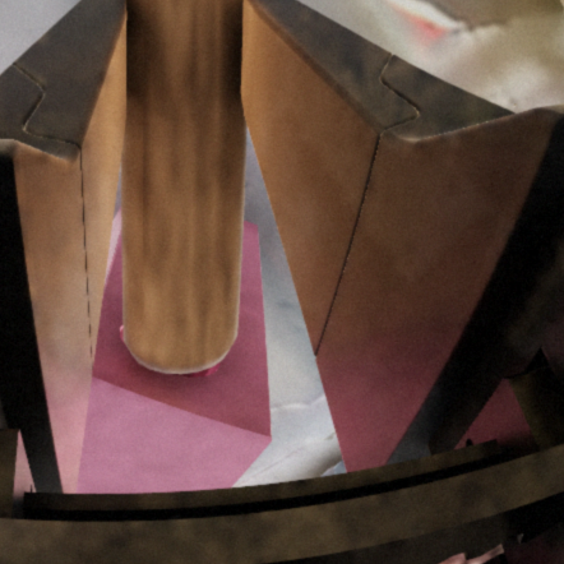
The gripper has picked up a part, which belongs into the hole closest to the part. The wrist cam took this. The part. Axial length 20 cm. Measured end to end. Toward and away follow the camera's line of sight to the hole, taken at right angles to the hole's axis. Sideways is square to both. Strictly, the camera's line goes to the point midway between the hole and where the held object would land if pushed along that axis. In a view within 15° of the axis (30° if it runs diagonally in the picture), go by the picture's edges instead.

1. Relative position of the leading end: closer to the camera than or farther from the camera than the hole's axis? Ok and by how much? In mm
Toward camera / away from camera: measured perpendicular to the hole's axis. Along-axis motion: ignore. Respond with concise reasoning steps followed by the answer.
Leading end at x=179, y=353, hole at x=170, y=347
Gap along the axis ≈ 4.7 mm
Pushed straight in, it lands at x=169, y=368
Its miss has a component of 19.3 px closer to the camera
Scale that way ≈ 2.93 px/mm
Offset = 19.3 / 2.93 = 6.6 mm
So: closer, 6.6 mm
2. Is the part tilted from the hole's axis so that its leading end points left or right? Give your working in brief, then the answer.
Leading end at x=179, y=353
50 mm back along its center line: x=182, y=135
If it were straight, that would be at x=304, y=145
The difference has a component of 108.8 px left
At about 6.03 px/mm, that's 108.8 / 6.03 = 18.0 mm
Its rear end leans asin(18.0 / 50) = 21° that way, so its leading end points right
So: right
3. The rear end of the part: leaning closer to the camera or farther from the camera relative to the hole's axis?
closer
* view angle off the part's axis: 44°
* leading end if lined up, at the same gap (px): x=180, y=332
